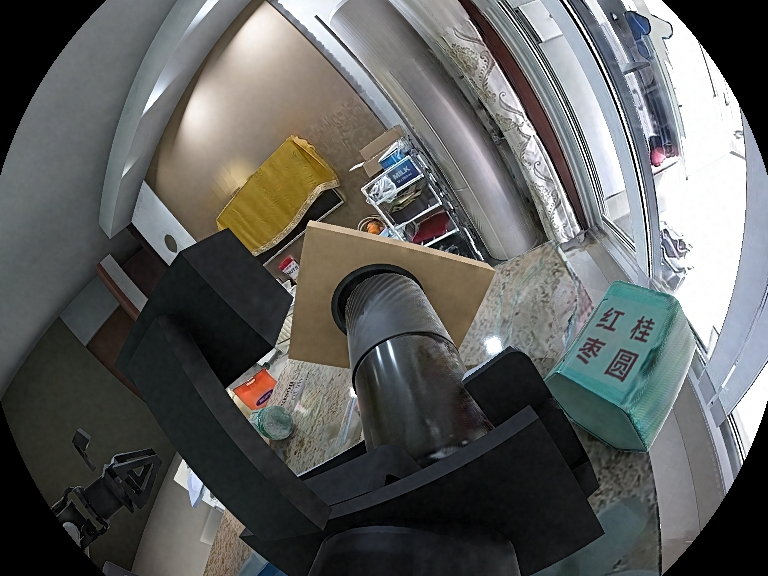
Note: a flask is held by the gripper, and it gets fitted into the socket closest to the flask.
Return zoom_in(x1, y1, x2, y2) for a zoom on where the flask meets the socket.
zoom_in(230, 286, 520, 576)
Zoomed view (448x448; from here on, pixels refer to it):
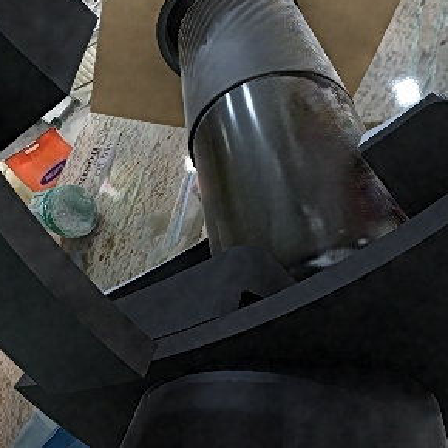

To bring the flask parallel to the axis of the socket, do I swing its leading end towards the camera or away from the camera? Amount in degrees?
Towards, 2.5 degrees

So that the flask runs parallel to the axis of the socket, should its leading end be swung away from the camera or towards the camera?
Towards

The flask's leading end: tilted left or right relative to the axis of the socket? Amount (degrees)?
Left, 2.8 degrees

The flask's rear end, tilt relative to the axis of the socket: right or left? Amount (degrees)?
Right, 2.8 degrees

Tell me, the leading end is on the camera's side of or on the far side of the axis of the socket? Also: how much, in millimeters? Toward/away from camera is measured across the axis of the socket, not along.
Camera's side, 0.8 mm

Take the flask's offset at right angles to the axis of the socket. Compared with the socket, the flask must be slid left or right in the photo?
Left

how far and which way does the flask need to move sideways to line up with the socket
6.5 mm left
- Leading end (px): (242, 39)
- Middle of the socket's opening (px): (230, 33)
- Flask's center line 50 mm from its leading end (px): (257, 85)
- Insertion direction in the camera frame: [-0.11, -0.46, 0.88]
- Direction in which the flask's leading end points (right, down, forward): [-0.15, -0.41, 0.90]
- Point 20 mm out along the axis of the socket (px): (233, 50)
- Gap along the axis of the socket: 10.8 mm
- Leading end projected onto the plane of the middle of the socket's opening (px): (240, 30)
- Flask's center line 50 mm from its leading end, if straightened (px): (253, 89)
